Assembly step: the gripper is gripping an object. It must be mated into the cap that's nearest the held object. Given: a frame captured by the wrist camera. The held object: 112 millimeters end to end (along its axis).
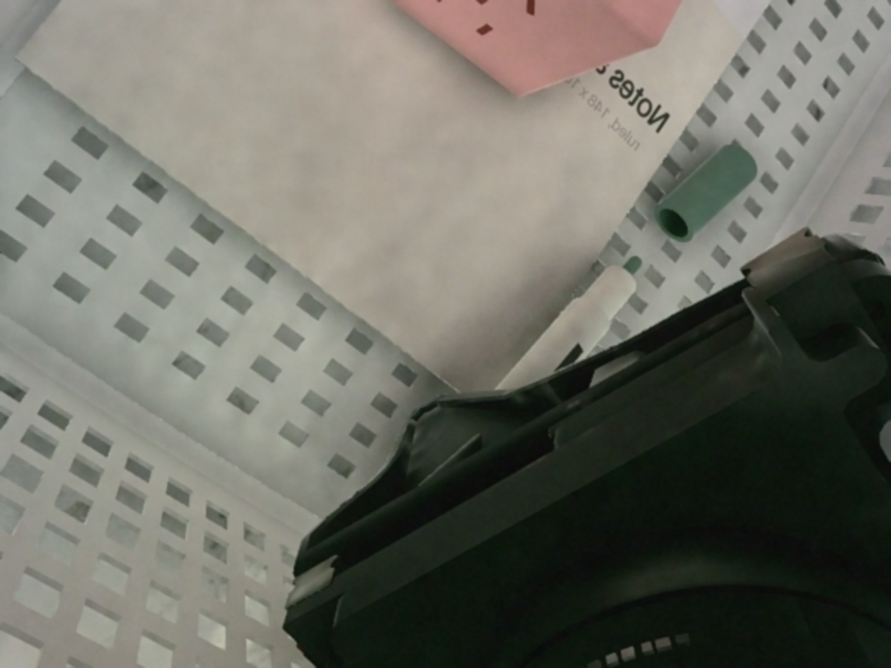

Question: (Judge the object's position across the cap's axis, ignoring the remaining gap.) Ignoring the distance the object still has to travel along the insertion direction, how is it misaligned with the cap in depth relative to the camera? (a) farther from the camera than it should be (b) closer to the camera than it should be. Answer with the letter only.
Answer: b
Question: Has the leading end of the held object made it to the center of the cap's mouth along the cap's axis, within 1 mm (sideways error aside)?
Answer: No
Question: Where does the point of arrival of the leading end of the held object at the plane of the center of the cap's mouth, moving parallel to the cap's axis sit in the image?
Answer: [676, 222]
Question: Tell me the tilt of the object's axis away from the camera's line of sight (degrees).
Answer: 56
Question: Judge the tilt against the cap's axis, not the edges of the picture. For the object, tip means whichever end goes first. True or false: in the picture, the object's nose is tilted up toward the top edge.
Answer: True
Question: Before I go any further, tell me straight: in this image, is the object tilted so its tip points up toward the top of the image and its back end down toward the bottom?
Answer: Yes
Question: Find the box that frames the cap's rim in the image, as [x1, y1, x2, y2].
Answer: [659, 208, 688, 237]
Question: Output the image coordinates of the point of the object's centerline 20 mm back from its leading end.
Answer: [597, 306]
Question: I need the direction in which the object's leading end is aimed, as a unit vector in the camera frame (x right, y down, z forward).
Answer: [0.64, -0.68, 0.37]
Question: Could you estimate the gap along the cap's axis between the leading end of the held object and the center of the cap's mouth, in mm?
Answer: 16.7
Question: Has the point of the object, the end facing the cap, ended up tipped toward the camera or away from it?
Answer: Away from it
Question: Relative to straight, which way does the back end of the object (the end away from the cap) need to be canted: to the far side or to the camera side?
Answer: Far side
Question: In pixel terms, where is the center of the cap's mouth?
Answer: [673, 223]
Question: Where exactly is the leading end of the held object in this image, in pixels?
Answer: [638, 258]
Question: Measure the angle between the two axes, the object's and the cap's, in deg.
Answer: 8
